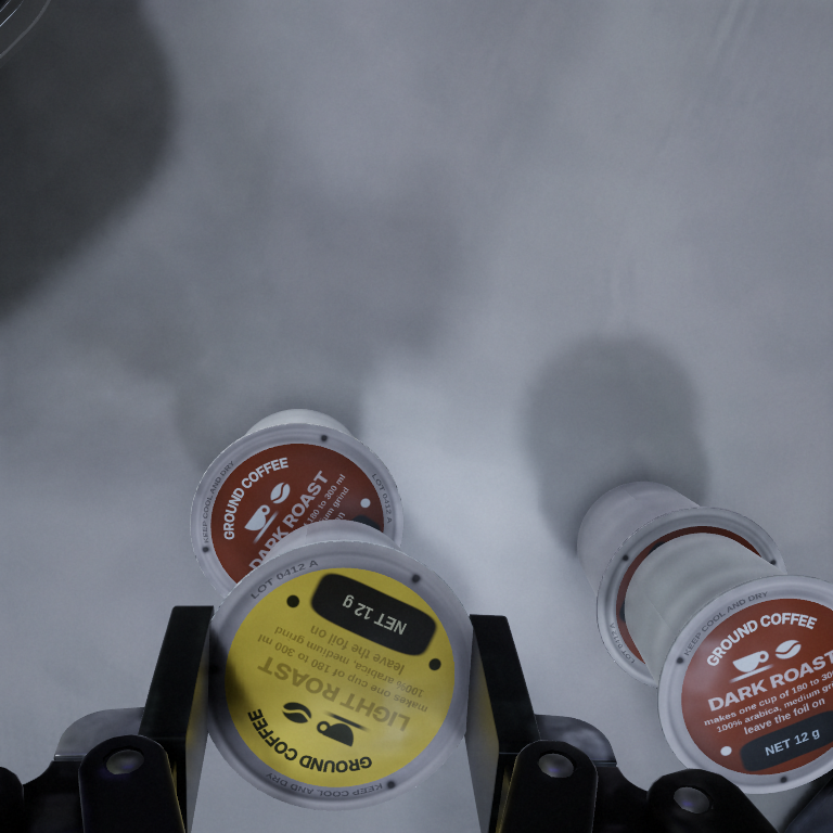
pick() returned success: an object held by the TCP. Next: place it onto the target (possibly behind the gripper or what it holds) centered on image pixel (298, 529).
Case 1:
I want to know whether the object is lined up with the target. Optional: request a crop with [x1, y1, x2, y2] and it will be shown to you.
[100, 270, 570, 740]
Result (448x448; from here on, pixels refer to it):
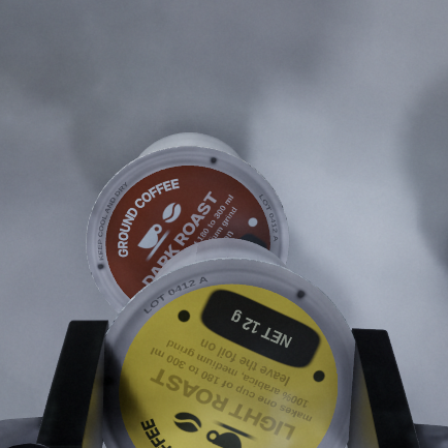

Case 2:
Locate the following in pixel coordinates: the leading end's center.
[224, 314]

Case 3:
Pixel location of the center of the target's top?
[189, 247]

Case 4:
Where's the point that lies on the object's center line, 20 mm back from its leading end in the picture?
[226, 343]

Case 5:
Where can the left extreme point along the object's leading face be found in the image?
[144, 318]

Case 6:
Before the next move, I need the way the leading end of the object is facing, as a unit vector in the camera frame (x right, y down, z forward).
[-0.10, -0.13, 0.99]

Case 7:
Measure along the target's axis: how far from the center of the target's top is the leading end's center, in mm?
17.2 mm

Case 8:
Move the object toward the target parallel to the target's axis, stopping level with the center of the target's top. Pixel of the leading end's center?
[222, 285]

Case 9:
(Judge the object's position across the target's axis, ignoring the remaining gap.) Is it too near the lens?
No

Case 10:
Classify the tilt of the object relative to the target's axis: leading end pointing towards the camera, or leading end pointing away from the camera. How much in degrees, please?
6° away
